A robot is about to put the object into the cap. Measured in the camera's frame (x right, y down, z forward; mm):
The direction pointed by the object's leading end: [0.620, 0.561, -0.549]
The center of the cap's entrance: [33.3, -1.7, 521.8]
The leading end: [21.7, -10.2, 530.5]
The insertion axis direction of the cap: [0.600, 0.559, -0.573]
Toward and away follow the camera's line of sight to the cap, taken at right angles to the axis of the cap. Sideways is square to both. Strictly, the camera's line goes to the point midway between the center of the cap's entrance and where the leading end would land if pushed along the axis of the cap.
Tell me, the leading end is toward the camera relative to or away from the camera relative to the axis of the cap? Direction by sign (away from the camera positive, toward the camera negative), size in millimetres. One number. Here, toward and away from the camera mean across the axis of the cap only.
-1.1

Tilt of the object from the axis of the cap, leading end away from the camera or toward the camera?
Away

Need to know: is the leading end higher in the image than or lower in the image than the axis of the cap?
Lower
